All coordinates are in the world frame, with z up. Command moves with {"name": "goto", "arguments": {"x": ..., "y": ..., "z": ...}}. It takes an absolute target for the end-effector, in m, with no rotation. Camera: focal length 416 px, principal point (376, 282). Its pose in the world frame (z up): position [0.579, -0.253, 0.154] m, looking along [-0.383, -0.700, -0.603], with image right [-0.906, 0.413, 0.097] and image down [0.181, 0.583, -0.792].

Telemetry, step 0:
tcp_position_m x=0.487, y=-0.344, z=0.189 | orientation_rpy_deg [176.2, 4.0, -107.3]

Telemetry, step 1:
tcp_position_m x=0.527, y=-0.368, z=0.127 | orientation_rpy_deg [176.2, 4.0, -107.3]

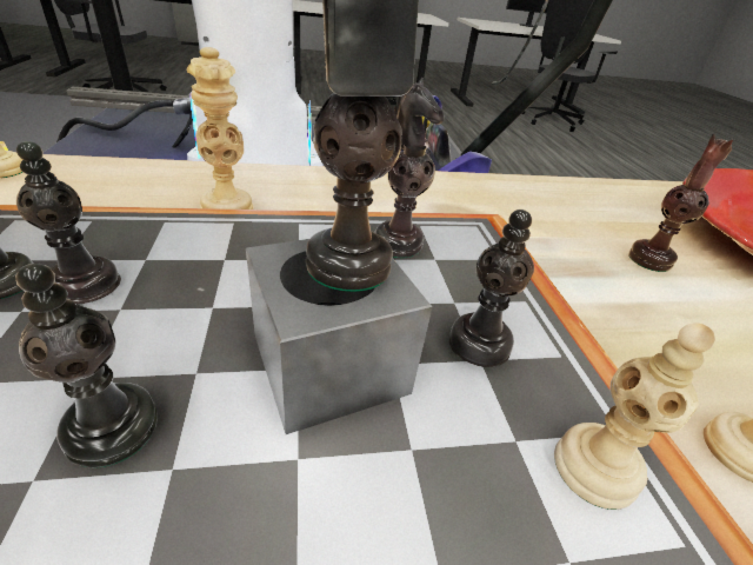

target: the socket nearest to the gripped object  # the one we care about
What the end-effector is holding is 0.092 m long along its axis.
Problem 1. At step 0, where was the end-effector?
x=0.487, y=-0.344, z=0.189
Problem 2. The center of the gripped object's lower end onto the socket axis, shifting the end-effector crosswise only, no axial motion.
{"name": "goto", "arguments": {"x": 0.533, "y": -0.369, "z": 0.127}}
